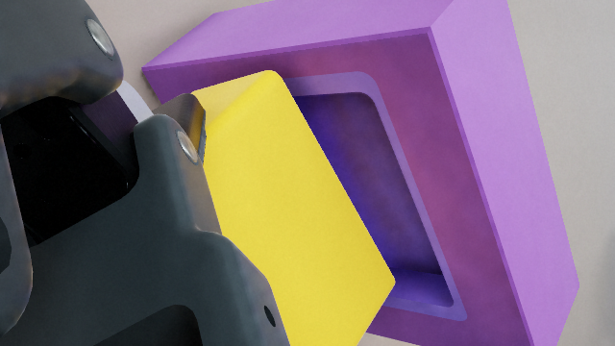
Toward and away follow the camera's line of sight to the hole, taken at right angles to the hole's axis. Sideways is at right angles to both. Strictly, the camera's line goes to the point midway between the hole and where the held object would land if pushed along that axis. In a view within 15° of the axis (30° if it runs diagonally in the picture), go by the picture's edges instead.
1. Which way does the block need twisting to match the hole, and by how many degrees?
Clockwise, 6°
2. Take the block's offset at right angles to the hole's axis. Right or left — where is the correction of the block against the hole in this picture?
Right
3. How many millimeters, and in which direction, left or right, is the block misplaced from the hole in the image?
14.8 mm, left
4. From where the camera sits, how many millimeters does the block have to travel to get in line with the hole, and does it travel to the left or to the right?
14.8 mm, to the right
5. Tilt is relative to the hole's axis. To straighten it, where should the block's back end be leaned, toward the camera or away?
It should be leaned away from the camera.
